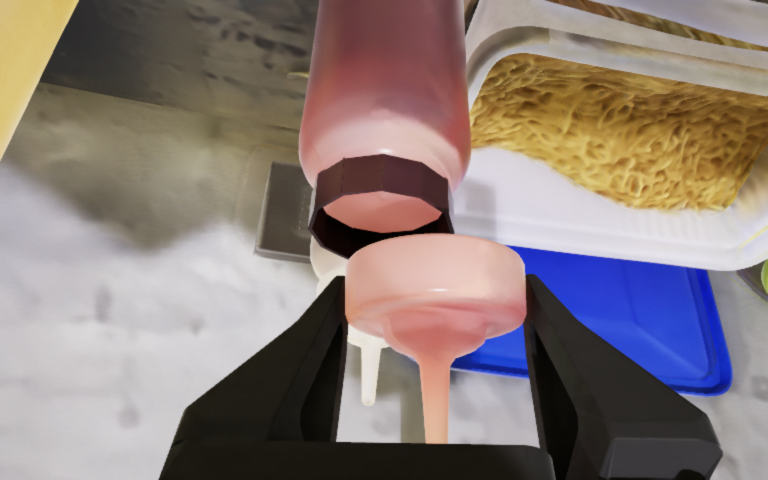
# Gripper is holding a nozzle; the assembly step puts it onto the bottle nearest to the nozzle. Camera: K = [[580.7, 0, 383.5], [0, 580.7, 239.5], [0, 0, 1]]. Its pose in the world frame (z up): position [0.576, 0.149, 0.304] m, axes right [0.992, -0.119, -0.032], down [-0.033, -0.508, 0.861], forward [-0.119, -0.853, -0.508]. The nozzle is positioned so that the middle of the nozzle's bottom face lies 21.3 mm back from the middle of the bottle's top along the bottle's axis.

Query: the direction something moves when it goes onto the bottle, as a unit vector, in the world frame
[0.00, 0.00, -1.00]
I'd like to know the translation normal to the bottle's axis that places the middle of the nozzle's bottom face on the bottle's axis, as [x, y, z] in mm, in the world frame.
[-18.4, -12.1, 0.0]
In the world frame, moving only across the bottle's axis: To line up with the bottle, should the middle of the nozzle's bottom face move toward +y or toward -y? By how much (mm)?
-y, 12.1 mm
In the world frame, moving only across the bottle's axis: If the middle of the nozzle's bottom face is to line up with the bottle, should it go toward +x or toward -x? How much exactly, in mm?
-x, 18.4 mm
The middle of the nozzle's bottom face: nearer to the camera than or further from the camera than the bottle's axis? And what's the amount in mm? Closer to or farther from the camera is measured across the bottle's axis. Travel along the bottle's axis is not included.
Nearer, 13.8 mm
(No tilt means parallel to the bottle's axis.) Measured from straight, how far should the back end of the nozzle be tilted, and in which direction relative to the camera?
8.0°, toward the camera
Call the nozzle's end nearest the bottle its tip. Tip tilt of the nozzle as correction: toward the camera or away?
As correction, the tip should be tilted 8.0° away from the camera.
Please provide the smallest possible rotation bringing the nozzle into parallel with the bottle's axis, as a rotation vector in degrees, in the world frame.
[-8, 0, 0]
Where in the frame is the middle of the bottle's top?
[381, 231]
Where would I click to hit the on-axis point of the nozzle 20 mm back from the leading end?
[434, 333]
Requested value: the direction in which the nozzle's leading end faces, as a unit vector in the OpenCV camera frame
[0.02, -0.92, 0.38]
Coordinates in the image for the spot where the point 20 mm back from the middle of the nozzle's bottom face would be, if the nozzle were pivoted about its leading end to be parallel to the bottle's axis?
[434, 330]
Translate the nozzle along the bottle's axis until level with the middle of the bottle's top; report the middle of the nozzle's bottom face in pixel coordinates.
[433, 210]
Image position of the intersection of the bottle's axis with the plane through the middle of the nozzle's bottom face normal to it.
[378, 287]
